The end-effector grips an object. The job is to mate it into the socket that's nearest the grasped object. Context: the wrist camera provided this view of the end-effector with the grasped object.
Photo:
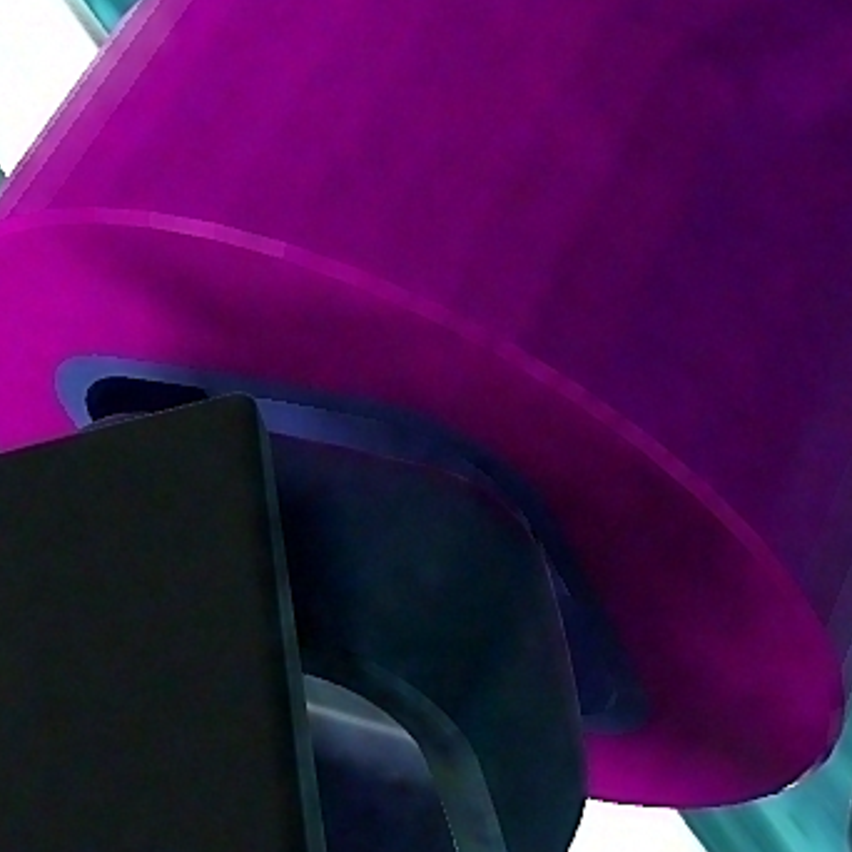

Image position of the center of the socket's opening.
(346, 551)
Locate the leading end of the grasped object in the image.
(353, 572)
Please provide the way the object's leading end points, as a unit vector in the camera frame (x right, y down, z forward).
[0.46, -0.70, 0.55]
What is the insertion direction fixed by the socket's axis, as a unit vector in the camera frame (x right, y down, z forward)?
[0.48, -0.78, 0.41]
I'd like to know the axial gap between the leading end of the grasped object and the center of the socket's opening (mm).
4.9 mm
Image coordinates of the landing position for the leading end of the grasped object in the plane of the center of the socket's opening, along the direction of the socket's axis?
(388, 507)
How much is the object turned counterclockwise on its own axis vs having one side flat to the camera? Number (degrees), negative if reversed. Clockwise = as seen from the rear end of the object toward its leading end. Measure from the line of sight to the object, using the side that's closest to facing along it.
29
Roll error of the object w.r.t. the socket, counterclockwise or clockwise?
clockwise
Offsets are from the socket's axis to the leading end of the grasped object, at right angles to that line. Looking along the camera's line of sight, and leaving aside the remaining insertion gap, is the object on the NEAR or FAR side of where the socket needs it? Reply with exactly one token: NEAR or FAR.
NEAR
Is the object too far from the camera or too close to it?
Too close to the camera, by 9.4 mm.
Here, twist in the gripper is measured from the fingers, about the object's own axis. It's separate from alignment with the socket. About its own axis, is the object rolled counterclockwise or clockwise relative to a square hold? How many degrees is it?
0°
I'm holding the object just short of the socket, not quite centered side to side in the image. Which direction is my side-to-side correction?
Leftward.
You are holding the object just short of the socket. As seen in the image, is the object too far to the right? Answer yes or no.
Yes
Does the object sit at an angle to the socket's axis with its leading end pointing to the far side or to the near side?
far side
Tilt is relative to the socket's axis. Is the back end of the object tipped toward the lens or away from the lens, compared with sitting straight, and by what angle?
Toward the lens, 9°
